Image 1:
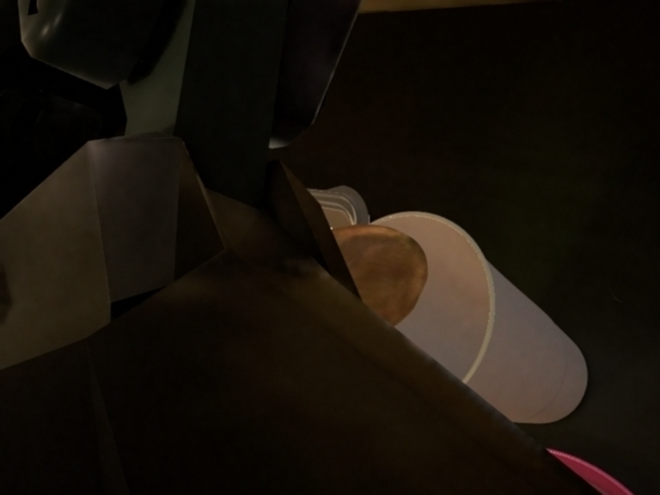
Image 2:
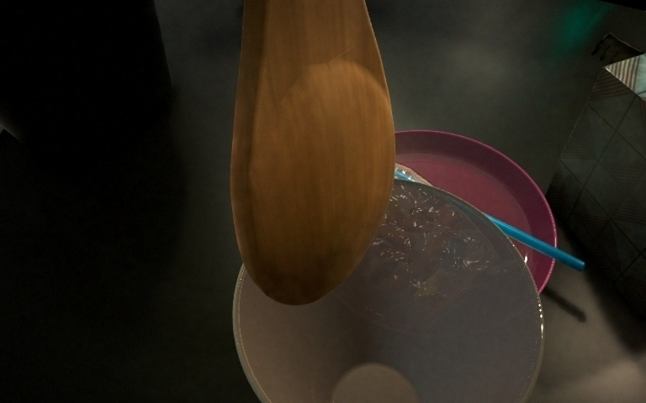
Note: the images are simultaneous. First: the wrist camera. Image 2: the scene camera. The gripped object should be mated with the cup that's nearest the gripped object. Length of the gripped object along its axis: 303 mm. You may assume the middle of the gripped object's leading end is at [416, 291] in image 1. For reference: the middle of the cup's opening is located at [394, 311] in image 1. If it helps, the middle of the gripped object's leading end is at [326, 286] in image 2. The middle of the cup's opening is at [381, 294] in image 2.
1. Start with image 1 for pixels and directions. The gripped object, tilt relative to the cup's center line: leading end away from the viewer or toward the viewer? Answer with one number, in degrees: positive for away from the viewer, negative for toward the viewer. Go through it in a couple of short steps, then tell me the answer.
Leading end at [416, 291]
50 mm back along its center line: [357, 283]
If it were straight, that would be at [349, 259]
The difference has a component of 15.3 px toward the viewer
At about 1.99 px/mm, that's 15.3 / 1.99 = 7.7 mm
Its rear end leans asin(7.7 / 50) = 9° that way, so its leading end points away from the viewer
So: 9

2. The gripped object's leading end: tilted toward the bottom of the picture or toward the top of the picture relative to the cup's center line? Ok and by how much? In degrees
up, 8°

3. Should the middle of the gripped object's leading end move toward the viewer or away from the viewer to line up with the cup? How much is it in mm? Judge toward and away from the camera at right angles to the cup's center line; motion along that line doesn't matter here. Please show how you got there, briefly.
Image 1: leading end at [416, 291], cup at [394, 311]
Image 2: leading end at [326, 286], cup at [381, 294]
Let g be the gap along the axis, d the offset away from image 1's camera, and s the offset downward in image 1
s ≈ -12.2 mm
In image 1 it looks -5.6 mm out along the axis: 0.58 g + 0.81 d + 0.03 s = -5.6
In image 2 it looks 1.0 mm out along the axis: 0.42 g - 0.54 d + 0.73 s = 1.0
Solving: g = 8.0 mm, d = -12.2 mm
So: away, 12.2 mm
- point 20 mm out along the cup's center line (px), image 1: [369, 300]
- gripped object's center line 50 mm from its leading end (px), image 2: [307, 155]
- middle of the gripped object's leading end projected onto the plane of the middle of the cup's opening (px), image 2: [328, 297]
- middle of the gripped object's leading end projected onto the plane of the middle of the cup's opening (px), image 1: [425, 296]

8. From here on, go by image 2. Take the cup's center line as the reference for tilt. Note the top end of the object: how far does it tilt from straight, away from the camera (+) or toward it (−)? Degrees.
12°

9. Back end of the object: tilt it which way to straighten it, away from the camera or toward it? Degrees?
Toward the camera, 12°
